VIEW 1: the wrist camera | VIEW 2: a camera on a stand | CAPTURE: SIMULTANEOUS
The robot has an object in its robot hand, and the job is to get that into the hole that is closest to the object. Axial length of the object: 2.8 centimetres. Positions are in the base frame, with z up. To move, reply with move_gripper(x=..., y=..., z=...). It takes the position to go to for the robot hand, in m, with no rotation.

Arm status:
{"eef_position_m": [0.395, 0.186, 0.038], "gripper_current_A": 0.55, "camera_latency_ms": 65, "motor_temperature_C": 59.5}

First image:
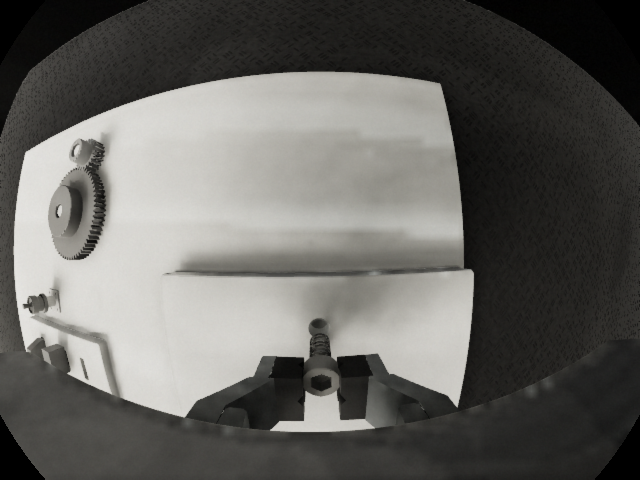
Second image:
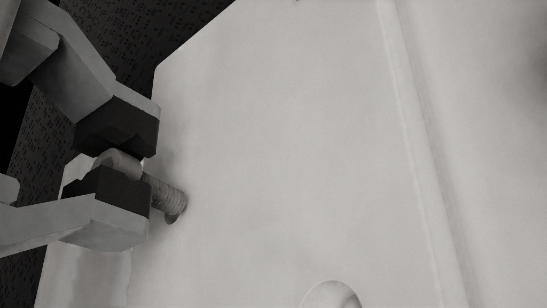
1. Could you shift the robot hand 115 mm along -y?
move_gripper(x=0.395, y=0.071, z=0.038)
